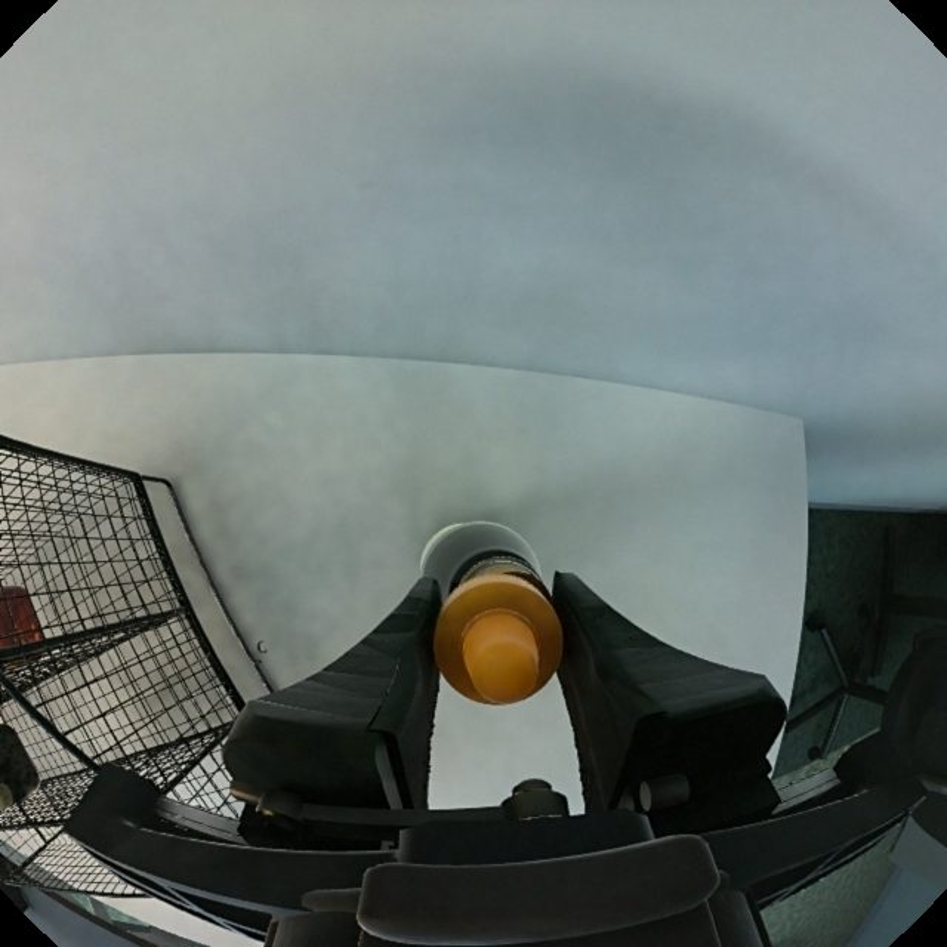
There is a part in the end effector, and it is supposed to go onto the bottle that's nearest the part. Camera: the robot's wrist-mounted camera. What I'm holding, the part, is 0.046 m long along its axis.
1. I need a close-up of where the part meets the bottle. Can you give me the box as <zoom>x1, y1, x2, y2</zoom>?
<zoom>360, 510, 610, 760</zoom>
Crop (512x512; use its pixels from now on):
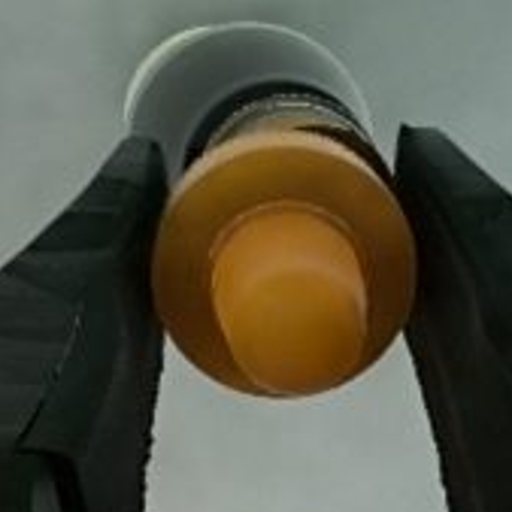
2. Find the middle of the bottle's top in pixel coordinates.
[314, 209]
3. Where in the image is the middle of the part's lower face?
[279, 247]
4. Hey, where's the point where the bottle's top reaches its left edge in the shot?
[227, 212]
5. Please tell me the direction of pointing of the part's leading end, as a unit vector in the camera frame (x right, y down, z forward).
[0.01, 0.17, 0.98]
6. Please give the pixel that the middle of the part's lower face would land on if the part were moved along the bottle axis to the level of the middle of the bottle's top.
[264, 226]
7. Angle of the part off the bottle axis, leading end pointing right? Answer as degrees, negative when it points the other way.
7
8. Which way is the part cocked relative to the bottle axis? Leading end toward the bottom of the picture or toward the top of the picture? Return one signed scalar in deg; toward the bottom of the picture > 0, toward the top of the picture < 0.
3
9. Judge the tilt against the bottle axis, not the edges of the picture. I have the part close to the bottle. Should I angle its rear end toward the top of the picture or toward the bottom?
Bottom
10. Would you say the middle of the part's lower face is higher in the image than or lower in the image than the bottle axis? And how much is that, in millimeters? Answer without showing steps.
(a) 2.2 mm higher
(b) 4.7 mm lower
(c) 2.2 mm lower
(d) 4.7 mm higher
c
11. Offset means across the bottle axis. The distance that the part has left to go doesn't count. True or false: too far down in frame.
True
